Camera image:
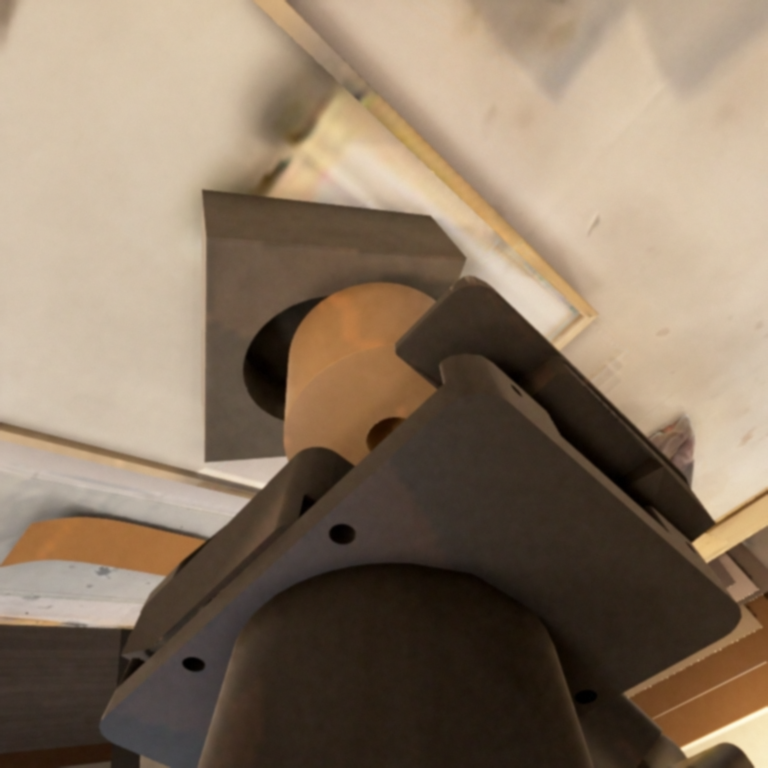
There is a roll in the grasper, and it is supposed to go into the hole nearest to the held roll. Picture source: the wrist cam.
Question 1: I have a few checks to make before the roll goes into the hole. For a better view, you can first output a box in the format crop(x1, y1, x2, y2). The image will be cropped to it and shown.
crop(160, 180, 530, 550)
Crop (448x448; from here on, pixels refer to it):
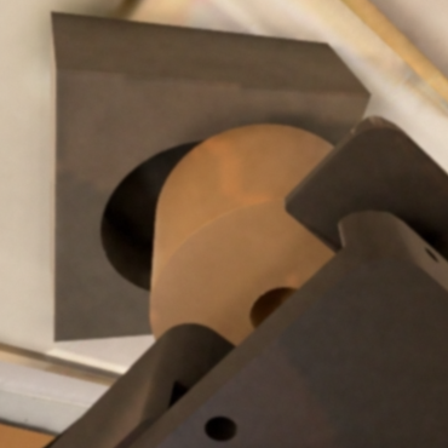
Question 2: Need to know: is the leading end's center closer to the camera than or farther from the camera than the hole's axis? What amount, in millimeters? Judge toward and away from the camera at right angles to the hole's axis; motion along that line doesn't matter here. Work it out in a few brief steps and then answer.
Leading end at (261, 221), hole at (203, 226)
Gap along the axis ≈ 13.2 mm
Pushed straight in, it lands at (251, 197)
Its miss has a component of 9.3 px closer to the camera
Scale that way ≈ 2.19 px/mm
Offset = 9.3 / 2.19 = 4.2 mm
Final answer: 4.2 mm closer
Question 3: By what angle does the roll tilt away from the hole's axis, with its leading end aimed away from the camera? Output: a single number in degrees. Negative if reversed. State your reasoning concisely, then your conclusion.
Leading end at (261, 221)
30 mm back along its center line: (273, 274)
If it were straight, that would be at (290, 285)
The difference has a component of 14.2 px closer to the camera
At about 2.26 px/mm, that's 14.2 / 2.26 = 6.3 mm
Its rear end leans asin(6.3 / 30) = 12° that way, so its leading end points farther from the camera
Final answer: 12
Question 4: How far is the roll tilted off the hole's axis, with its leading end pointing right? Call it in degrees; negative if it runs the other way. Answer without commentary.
7
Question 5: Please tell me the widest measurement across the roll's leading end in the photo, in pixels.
209
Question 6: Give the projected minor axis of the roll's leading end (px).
179
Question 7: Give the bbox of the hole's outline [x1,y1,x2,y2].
[100, 140, 297, 296]
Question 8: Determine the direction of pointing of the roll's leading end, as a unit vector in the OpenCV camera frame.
[-0.13, -0.54, 0.83]
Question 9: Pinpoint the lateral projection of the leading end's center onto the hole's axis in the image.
(212, 251)
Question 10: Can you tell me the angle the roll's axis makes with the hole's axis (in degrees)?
14
